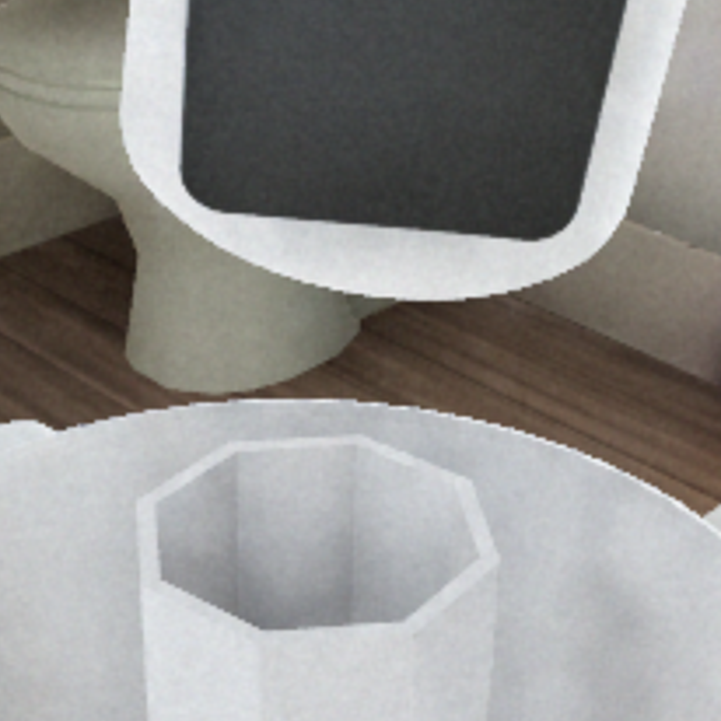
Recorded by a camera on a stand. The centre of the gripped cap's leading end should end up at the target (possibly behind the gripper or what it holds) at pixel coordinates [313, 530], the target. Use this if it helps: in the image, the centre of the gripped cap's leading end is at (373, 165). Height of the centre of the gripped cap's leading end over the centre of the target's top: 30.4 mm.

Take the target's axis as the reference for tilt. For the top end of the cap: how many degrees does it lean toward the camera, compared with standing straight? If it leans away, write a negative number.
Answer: +7°
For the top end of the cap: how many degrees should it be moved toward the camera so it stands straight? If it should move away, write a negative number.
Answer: -7°
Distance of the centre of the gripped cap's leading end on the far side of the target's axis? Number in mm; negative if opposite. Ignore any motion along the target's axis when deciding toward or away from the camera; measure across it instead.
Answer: -0.4
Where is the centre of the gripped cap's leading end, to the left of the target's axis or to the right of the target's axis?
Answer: Right
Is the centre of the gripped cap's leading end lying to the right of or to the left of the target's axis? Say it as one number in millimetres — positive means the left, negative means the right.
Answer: -3.9
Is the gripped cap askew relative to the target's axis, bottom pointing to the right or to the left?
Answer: Left
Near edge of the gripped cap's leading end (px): (370, 308)
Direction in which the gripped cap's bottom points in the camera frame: [-0.15, 0.77, 0.62]
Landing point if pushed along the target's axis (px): (363, 533)
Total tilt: 10°
